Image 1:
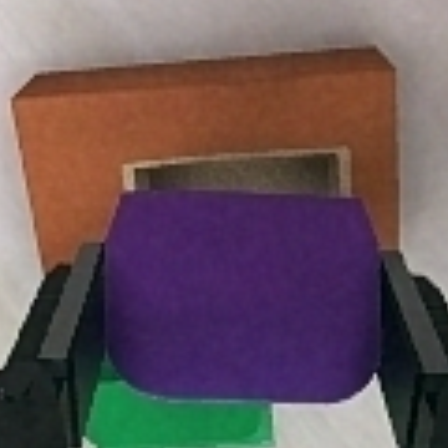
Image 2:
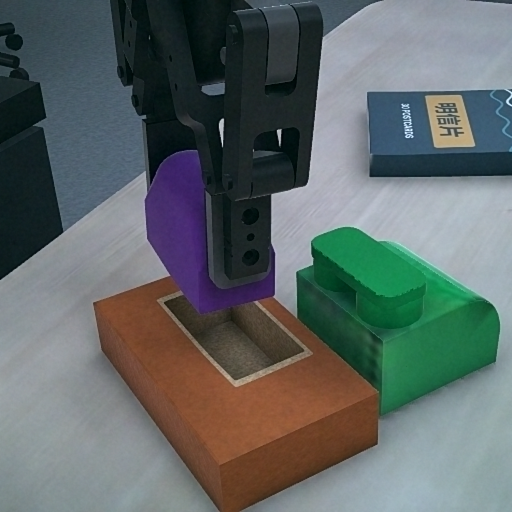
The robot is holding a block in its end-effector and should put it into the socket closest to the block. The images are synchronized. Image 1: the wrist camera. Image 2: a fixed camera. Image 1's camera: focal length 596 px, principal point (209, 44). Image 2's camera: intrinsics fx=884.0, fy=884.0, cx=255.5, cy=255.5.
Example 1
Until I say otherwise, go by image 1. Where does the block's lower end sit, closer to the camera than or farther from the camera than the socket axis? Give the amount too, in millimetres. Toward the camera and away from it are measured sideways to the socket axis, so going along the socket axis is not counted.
8 mm closer
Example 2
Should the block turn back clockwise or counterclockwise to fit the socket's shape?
counterclockwise
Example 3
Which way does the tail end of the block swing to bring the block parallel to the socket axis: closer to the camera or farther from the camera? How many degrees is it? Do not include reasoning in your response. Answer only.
4° closer
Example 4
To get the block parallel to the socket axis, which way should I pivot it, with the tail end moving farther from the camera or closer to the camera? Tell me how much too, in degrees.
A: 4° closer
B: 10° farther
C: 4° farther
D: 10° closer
A
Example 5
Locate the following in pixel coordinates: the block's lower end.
(239, 241)
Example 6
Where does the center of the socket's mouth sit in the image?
(239, 206)
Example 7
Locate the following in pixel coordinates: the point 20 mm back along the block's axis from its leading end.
(241, 295)
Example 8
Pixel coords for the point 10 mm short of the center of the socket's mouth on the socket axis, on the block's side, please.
(239, 223)
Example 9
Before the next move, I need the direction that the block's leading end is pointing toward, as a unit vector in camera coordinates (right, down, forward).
[0.03, -0.32, 0.95]
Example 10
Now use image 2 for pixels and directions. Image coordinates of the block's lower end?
(206, 267)
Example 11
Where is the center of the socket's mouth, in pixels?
(230, 325)
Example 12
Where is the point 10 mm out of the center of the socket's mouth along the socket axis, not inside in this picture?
(228, 306)
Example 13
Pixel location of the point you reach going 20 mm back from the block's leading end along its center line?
(205, 223)
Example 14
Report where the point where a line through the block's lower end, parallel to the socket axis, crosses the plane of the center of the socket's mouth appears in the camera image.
(213, 331)
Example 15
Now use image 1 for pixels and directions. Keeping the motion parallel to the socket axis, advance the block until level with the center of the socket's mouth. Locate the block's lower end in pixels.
(238, 183)
